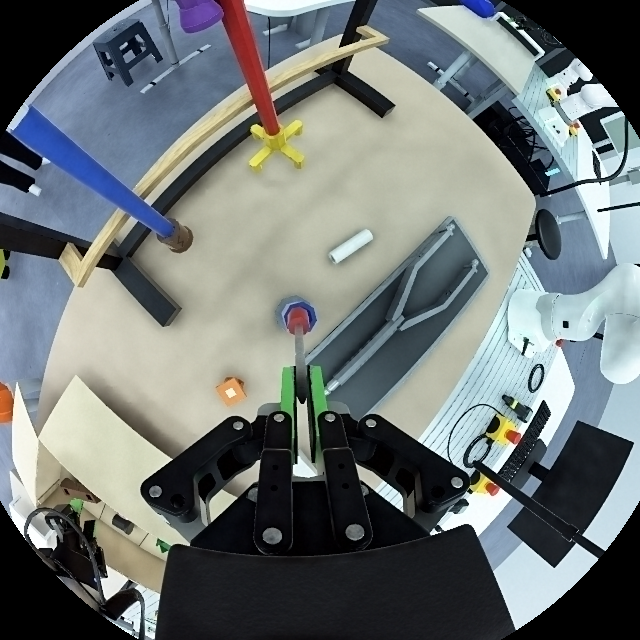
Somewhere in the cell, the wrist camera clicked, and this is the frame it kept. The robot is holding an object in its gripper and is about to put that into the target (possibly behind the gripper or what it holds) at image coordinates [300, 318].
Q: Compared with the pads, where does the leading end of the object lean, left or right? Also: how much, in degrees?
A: left, 1°

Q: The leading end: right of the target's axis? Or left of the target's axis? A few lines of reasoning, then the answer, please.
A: Leading end at (298, 316), target at (300, 318)
Gap along the axis ≈ 6.0 mm
Pushed straight in, it lands at (297, 315)
Its miss has a component of 2.8 px left
Scale that way ≈ 1.04 px/mm
Offset = 2.8 / 1.04 = 2.7 mm
=> left

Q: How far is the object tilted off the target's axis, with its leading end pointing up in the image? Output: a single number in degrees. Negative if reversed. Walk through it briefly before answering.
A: Leading end at (298, 316)
50 mm back along its center line: (299, 345)
If it were straight, that would be at (304, 319)
The difference has a component of 26.5 px down in the image
At about 1.33 px/mm, that's 26.5 / 1.33 = 19.9 mm
Its tail end leans asin(19.9 / 50) = 23° that way, so its leading end points up in the image
=> 23

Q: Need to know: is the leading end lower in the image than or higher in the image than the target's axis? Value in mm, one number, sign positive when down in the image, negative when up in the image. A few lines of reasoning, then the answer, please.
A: Leading end at (298, 316), target at (300, 318)
Gap along the axis ≈ 6.0 mm
Pushed straight in, it lands at (297, 315)
Its miss has a component of 2.6 px up in the image
Scale that way ≈ 1.05 px/mm
Offset = 2.6 / 1.05 = 2.5 mm
=> -2.5

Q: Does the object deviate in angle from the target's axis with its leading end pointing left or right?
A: right

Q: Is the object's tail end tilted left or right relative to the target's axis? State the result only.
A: left

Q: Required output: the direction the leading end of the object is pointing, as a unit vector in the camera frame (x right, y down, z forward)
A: [-0.09, -0.46, 0.88]

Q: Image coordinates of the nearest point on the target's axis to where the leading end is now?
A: (301, 318)
